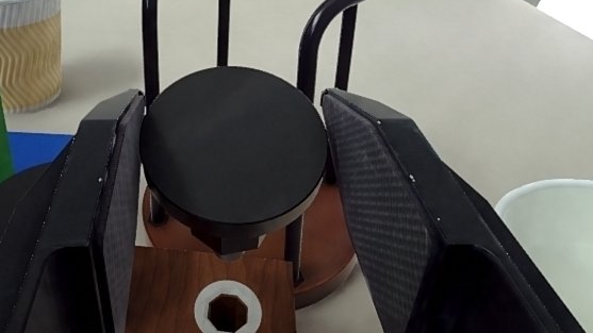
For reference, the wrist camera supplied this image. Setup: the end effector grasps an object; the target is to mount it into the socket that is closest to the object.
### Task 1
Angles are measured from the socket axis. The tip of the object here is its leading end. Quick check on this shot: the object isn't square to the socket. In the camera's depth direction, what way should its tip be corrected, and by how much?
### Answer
Toward the camera, 20°
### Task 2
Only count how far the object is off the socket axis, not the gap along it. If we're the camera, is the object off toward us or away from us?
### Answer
away from us
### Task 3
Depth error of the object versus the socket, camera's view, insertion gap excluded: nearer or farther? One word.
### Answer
farther
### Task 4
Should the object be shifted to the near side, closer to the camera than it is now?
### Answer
Yes
